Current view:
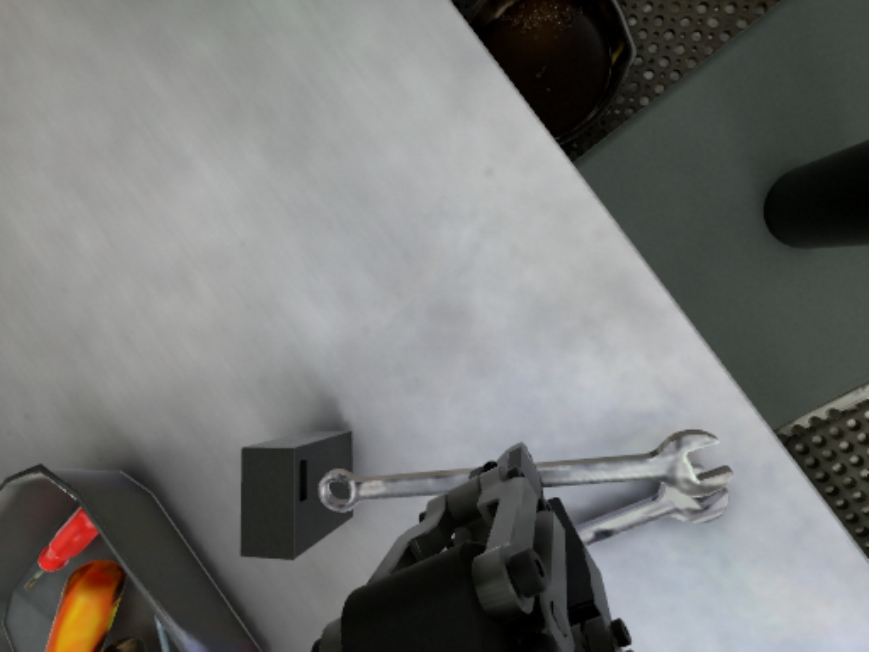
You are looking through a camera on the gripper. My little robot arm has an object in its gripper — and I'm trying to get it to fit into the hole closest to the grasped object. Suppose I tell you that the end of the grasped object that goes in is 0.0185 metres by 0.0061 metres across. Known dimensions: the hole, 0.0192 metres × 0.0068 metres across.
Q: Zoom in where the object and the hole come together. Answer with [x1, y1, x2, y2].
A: [250, 370, 470, 590]
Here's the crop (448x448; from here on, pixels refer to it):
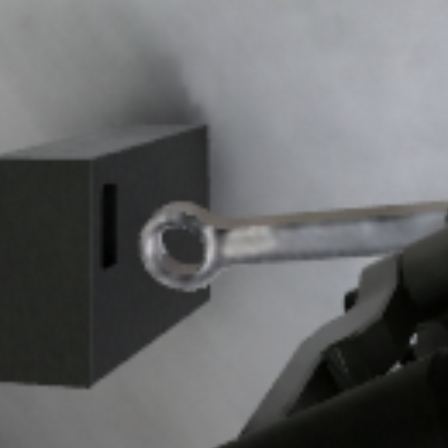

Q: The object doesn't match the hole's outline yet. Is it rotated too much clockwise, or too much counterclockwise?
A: It's rotated too much counterclockwise.

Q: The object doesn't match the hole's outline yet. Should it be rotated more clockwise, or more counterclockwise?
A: It should be rotated more clockwise.

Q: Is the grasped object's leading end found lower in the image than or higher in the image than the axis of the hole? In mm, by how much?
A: 4.8 mm lower

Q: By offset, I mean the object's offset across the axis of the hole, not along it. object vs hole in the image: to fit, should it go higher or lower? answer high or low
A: high

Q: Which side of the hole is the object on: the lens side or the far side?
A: the lens side

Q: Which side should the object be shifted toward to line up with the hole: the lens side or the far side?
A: the far side

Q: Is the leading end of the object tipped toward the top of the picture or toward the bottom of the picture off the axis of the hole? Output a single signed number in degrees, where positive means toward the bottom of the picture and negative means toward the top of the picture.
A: 5

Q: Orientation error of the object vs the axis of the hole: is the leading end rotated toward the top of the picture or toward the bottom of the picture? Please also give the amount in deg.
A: 5° down
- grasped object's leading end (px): [144, 248]
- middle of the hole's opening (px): [109, 225]
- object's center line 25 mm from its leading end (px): [250, 240]
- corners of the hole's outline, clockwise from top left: [101, 185], [116, 180], [116, 263], [101, 271]
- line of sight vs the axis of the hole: 61°
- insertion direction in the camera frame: [-0.97, 0.06, 0.24]
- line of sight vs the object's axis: 63°
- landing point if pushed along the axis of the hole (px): [85, 246]
